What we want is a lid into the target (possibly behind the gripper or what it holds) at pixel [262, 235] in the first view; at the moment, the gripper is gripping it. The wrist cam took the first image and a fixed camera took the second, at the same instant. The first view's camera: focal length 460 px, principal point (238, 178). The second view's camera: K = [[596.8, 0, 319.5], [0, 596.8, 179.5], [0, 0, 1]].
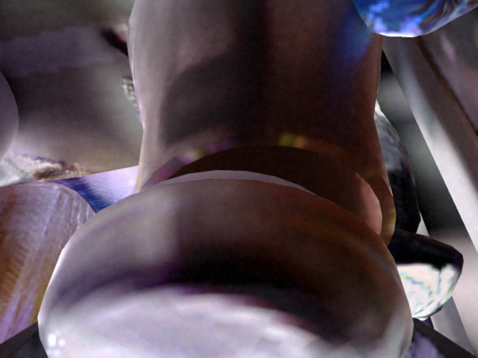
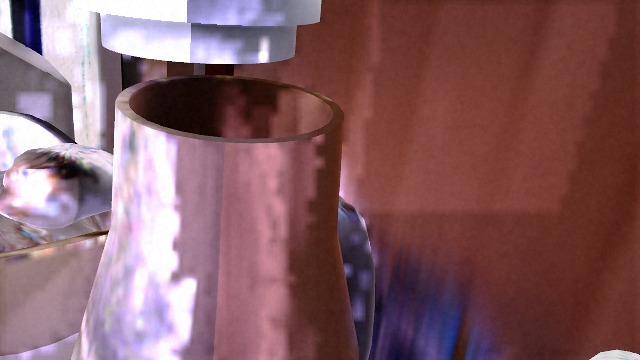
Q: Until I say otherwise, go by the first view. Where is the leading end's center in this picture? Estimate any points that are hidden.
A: (228, 267)

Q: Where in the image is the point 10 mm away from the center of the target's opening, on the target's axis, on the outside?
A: (263, 262)

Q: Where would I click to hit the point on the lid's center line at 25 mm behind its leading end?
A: (226, 354)

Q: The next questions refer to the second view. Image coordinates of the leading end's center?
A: (201, 47)

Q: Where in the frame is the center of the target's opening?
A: (233, 103)

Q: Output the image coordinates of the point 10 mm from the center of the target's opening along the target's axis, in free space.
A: (234, 76)

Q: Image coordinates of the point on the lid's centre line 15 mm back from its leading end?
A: (201, 2)

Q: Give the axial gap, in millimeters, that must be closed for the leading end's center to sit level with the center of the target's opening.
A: 18.1 mm

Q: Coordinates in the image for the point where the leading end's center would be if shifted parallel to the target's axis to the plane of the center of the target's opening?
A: (200, 96)

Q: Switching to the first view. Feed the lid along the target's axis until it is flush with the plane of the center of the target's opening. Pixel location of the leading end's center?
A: (229, 216)

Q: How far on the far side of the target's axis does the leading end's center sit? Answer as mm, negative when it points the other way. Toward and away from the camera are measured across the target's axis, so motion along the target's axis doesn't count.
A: -9.2

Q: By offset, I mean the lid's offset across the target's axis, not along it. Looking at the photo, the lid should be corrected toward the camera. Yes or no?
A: No

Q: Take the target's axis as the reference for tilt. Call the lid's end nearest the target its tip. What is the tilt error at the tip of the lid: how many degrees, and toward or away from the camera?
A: 4° away from the camera

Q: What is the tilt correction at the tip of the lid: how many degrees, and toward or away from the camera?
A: 4° toward the camera

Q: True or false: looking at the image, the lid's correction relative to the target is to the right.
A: True

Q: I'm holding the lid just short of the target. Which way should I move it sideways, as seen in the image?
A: Right.

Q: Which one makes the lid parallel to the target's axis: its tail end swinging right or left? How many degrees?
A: 0°
